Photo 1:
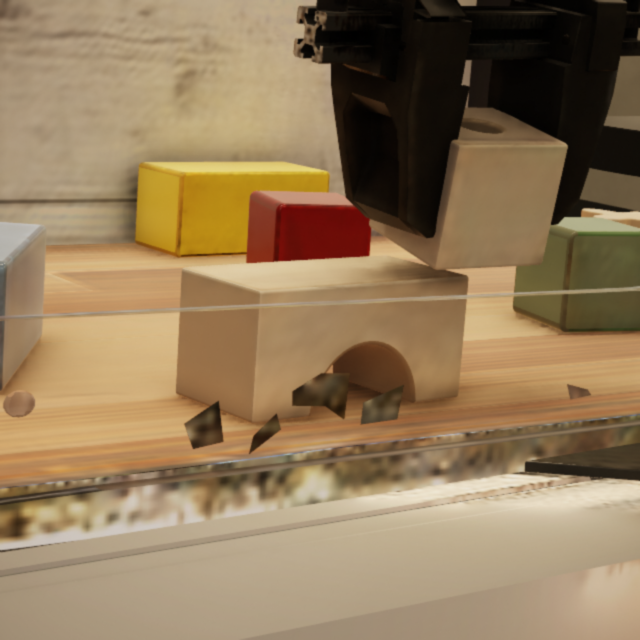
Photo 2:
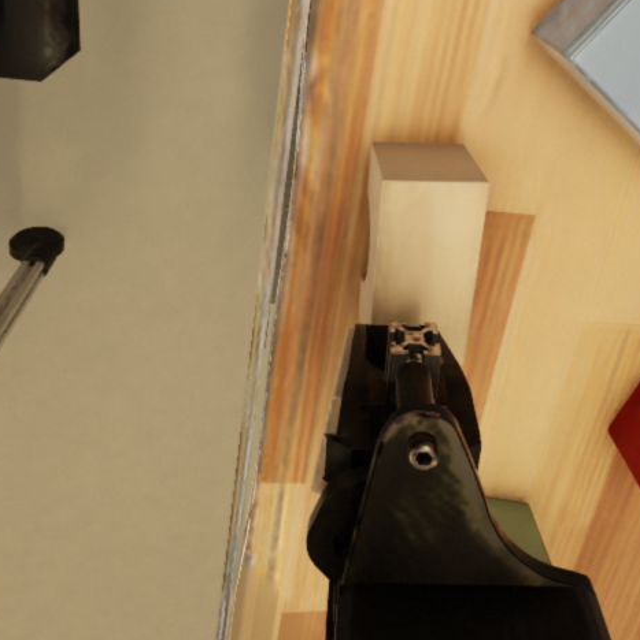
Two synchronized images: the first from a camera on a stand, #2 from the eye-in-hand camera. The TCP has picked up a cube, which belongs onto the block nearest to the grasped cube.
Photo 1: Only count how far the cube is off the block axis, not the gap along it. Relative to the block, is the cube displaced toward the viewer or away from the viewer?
Away from the viewer
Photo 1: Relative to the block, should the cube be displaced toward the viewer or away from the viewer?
Toward the viewer
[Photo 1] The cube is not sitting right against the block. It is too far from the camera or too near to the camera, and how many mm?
Too far from the camera, by 13 mm.
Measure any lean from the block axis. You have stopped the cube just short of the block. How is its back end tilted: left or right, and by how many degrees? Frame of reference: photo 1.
Right, 5°
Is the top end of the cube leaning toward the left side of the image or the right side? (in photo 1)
Right side
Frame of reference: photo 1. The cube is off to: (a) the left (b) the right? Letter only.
b
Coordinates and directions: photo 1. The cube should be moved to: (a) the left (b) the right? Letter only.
a
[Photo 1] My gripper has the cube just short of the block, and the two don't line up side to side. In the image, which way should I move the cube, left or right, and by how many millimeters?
Left, 28 mm
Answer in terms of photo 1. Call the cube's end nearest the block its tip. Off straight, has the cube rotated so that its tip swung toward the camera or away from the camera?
Away from the camera
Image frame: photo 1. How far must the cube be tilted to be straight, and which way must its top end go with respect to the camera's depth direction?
10 degrees, top end away from the camera
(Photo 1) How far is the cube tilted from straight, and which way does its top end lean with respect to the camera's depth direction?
10 degrees, top end toward the camera
